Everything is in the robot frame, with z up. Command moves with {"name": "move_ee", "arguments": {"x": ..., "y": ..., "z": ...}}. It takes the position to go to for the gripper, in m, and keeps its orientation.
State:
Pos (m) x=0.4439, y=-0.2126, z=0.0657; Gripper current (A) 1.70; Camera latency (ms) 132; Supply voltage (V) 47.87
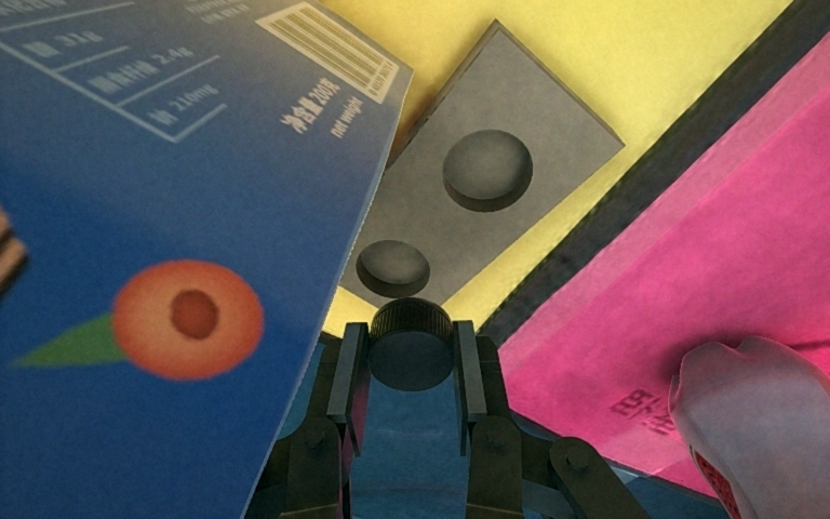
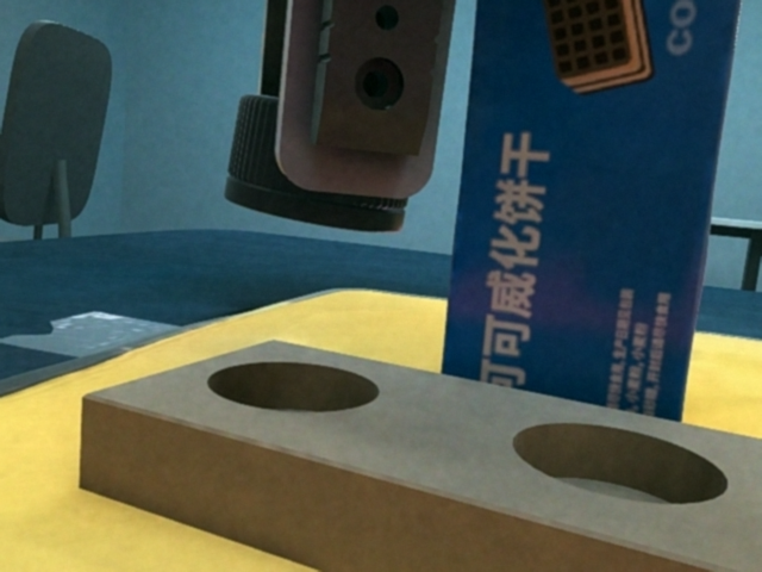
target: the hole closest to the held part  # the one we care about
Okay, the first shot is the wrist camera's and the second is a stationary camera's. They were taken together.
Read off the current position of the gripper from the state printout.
x=0.4439, y=-0.2126, z=0.0657

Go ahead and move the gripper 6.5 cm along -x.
{"name": "move_ee", "arguments": {"x": 0.3789, "y": -0.2126, "z": 0.0657}}

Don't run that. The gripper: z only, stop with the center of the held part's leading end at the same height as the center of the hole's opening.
{"name": "move_ee", "arguments": {"x": 0.4439, "y": -0.2126, "z": 0.0326}}
